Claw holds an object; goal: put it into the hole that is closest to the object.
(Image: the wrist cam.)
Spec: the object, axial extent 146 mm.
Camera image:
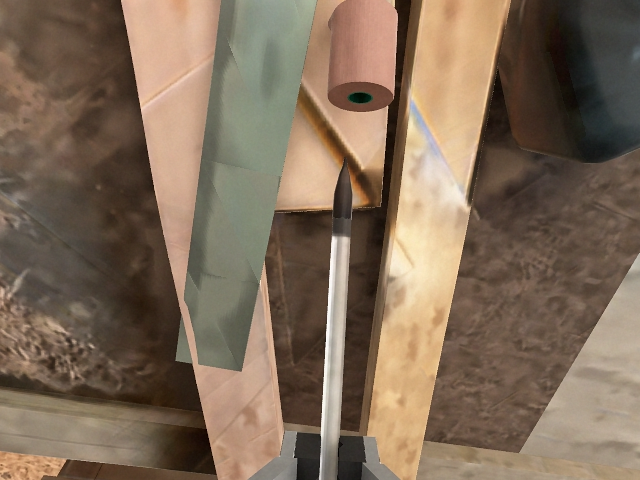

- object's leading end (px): (345, 157)
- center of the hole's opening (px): (360, 98)
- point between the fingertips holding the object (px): (328, 447)
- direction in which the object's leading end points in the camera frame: [0.06, -1.00, 0.04]
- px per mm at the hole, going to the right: 2.5
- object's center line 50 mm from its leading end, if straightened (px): (338, 282)
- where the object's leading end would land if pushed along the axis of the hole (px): (348, 101)
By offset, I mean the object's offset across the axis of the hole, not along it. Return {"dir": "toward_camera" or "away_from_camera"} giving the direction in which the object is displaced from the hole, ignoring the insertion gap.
{"dir": "away_from_camera"}
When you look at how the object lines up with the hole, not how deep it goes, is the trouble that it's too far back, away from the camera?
Yes
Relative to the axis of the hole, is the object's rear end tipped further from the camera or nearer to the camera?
further
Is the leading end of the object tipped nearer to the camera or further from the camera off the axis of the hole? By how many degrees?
nearer, 3.3 deg
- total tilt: 3.3 deg
